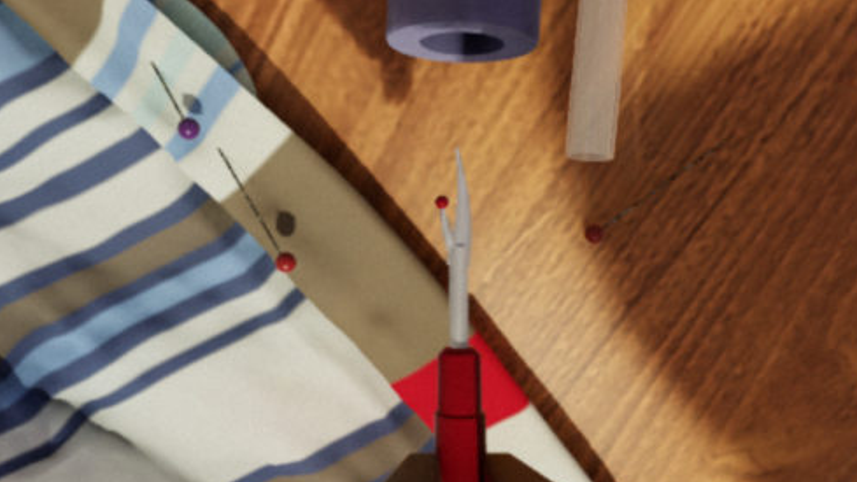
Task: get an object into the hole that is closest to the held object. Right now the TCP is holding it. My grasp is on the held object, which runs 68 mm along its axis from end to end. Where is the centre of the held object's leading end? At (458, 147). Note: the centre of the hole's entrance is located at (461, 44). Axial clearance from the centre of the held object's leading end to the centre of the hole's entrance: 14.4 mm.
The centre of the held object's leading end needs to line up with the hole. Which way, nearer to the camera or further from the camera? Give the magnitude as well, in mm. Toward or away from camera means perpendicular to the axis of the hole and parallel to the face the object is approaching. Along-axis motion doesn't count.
0.9 mm further
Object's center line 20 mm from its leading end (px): (459, 292)
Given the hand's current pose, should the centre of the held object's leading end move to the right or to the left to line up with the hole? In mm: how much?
0.5 mm left
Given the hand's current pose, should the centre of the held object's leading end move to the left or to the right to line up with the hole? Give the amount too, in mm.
0.5 mm left
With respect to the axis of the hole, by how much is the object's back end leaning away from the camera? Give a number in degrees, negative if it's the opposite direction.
+2
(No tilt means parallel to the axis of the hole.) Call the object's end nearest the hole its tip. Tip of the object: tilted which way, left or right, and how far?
4° to the left
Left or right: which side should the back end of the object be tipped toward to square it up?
Left
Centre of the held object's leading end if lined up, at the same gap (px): (454, 148)
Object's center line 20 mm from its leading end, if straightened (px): (449, 292)
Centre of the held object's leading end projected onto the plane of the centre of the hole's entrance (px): (464, 42)
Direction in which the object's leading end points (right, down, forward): [-0.01, -1.00, -0.03]
